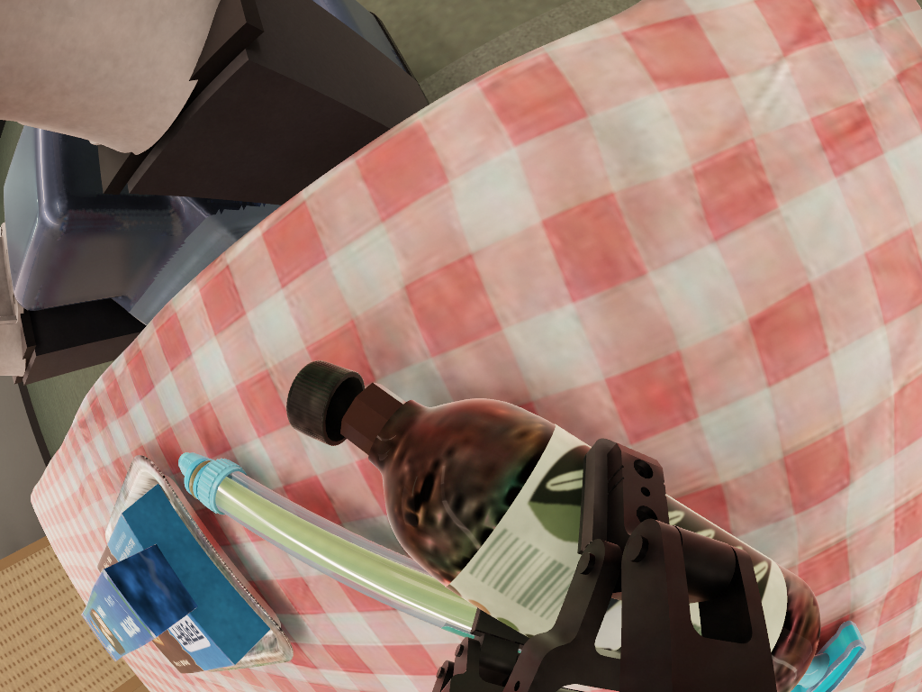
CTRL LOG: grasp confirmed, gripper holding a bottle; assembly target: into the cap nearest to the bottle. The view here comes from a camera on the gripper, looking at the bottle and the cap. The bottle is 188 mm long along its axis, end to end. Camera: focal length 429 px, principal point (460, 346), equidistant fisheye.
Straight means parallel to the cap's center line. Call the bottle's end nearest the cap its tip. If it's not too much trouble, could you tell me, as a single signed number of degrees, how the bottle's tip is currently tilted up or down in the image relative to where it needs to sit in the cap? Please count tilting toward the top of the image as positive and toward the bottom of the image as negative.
+15.8°

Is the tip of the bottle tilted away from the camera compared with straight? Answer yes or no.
no

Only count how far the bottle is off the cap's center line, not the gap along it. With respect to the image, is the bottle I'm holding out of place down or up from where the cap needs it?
up
